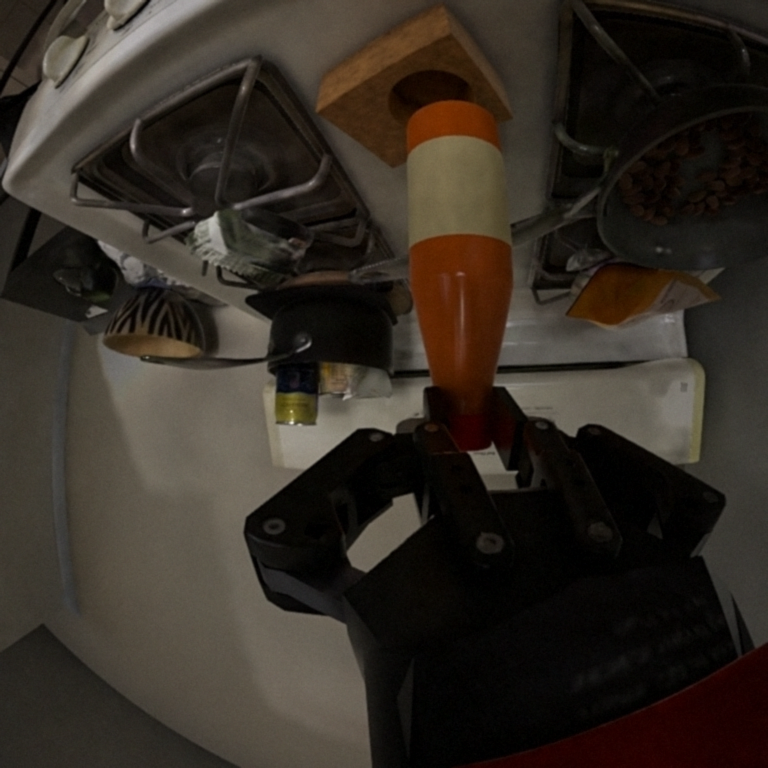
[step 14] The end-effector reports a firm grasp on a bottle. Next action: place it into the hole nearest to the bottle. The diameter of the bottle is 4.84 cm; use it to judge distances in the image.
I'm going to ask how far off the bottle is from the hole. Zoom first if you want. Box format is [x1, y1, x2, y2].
[270, 20, 730, 480]
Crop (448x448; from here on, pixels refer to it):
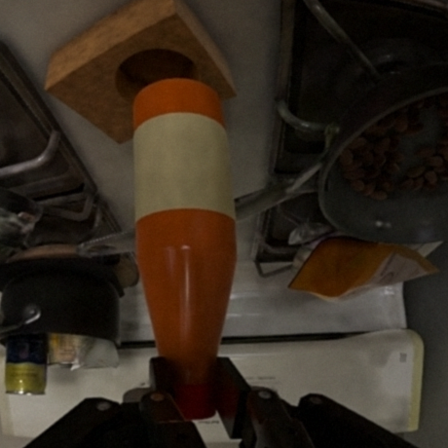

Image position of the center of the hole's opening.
(157, 81)

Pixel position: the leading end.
(177, 102)

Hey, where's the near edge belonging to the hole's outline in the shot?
(152, 48)

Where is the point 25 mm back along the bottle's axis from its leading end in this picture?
(180, 138)

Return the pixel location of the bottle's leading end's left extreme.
(135, 105)

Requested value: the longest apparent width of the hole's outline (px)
86

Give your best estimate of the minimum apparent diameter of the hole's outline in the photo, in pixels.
61

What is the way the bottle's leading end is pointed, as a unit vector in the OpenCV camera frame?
[0.00, -1.00, -0.03]

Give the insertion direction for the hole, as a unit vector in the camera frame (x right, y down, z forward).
[0.00, -0.99, 0.14]

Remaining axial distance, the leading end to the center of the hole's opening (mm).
21.2 mm

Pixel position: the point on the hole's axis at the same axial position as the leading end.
(160, 104)

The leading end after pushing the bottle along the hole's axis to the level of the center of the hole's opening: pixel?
(173, 79)

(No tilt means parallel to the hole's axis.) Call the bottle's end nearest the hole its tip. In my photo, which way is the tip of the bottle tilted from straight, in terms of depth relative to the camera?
Toward the camera

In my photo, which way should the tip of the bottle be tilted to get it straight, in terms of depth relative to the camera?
Away from the camera

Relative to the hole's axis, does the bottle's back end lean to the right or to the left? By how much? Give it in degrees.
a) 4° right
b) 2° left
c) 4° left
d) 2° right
b

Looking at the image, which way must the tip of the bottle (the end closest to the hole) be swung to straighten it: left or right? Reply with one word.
left
